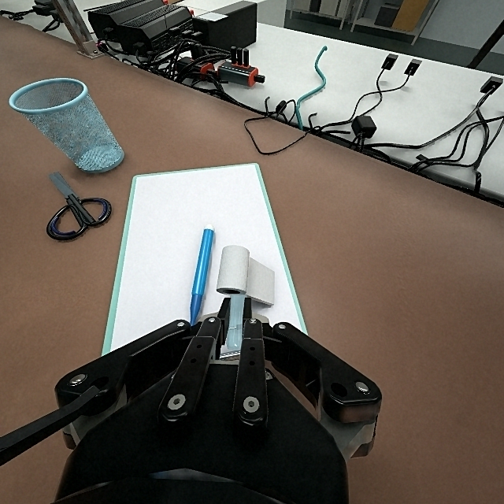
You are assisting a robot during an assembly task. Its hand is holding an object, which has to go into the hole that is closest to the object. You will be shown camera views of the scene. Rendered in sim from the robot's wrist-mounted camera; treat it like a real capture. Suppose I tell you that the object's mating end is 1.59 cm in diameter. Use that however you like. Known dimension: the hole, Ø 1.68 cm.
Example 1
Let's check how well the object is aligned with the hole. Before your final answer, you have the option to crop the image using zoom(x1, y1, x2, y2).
zoom(190, 270, 290, 370)
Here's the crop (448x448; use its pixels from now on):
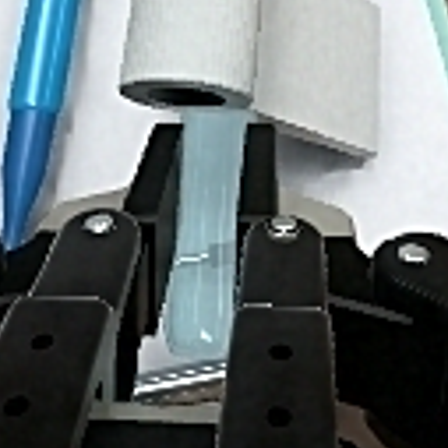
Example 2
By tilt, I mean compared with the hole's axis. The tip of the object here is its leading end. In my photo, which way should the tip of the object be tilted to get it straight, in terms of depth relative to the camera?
Away from the camera
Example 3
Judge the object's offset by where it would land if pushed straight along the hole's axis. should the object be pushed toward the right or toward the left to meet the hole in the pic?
toward the left
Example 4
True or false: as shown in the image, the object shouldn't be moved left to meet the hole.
False
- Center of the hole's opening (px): (185, 97)
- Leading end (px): (219, 110)
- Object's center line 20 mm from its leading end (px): (212, 212)
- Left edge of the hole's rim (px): (145, 94)
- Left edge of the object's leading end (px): (182, 108)
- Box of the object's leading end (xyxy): [182, 106, 256, 114]
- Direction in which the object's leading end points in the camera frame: [0.05, -0.95, 0.32]
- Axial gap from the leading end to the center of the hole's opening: 2 mm
